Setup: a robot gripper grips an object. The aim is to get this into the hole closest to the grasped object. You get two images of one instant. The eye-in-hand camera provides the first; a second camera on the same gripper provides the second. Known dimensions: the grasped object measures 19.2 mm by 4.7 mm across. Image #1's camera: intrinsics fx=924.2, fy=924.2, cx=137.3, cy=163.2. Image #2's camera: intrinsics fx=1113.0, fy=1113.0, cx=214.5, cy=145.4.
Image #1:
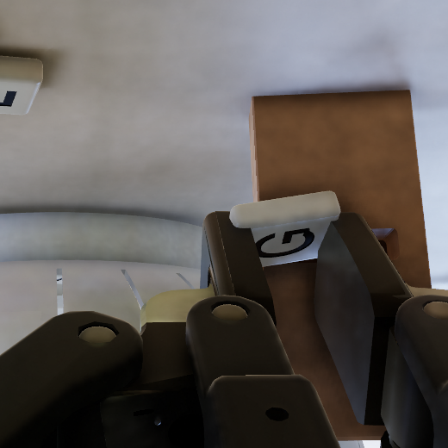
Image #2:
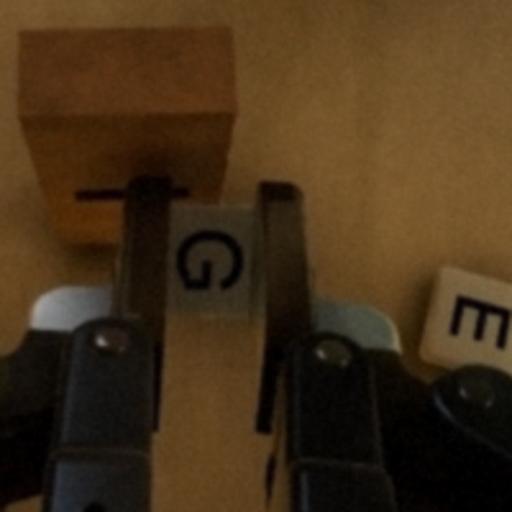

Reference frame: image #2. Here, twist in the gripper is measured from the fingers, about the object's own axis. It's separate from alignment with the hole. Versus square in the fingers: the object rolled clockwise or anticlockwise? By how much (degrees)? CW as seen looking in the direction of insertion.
Anticlockwise, 9.1 degrees

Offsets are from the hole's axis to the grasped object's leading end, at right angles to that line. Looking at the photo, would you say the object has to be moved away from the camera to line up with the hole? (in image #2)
Yes

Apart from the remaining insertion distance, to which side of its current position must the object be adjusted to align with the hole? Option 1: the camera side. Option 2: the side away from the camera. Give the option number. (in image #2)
2

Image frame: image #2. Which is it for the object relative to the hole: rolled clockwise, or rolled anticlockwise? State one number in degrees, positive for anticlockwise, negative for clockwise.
9.1

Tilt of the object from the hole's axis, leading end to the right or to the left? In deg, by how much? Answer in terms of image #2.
Right, 3.7 degrees

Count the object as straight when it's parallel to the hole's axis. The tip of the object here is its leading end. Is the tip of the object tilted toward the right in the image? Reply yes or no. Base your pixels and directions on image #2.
yes

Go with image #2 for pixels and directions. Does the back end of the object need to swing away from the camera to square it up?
No

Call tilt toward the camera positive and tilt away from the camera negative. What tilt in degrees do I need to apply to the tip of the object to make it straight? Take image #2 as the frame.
-14.9°
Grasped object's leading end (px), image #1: [274, 255]
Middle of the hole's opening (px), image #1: [344, 245]
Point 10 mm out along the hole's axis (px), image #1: [352, 235]
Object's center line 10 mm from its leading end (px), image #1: [280, 231]
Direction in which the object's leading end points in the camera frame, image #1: [0.01, 0.52, 0.85]
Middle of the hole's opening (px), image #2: [132, 194]
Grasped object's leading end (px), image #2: [212, 205]
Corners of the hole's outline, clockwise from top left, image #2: [71, 190], [191, 187], [190, 198], [74, 201]
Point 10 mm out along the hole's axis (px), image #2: [133, 249]
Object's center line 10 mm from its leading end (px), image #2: [211, 262]
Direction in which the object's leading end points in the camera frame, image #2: [0.03, -0.99, 0.10]
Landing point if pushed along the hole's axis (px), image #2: [212, 188]
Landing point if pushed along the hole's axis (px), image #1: [272, 258]

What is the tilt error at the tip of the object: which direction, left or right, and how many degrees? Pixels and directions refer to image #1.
Left, 3.1°

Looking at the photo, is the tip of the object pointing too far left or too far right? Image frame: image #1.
It's pointing too far left.
